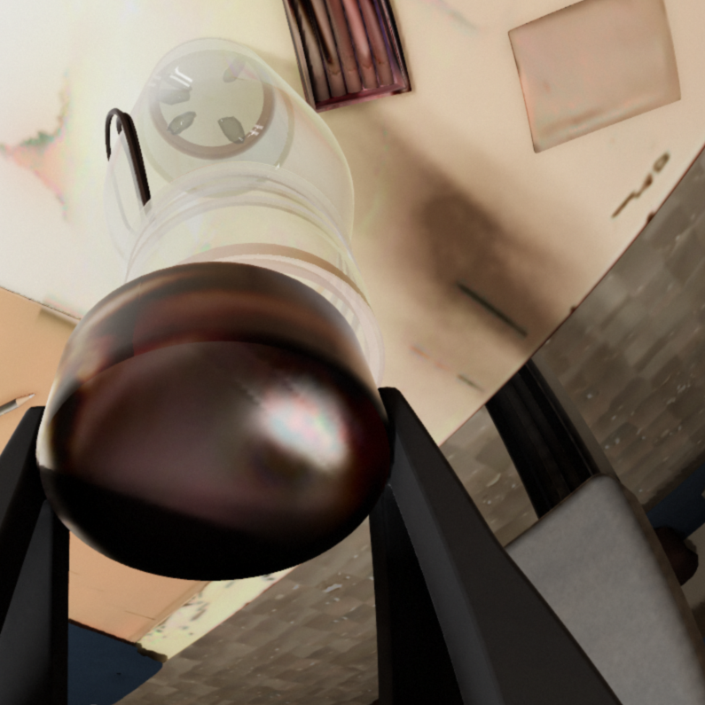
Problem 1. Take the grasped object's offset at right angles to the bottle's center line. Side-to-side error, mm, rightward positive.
-7 mm
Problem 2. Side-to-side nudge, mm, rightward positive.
7 mm
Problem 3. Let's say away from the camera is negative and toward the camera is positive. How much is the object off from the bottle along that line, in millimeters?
-3 mm
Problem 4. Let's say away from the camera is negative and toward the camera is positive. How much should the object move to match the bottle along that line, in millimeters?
+3 mm
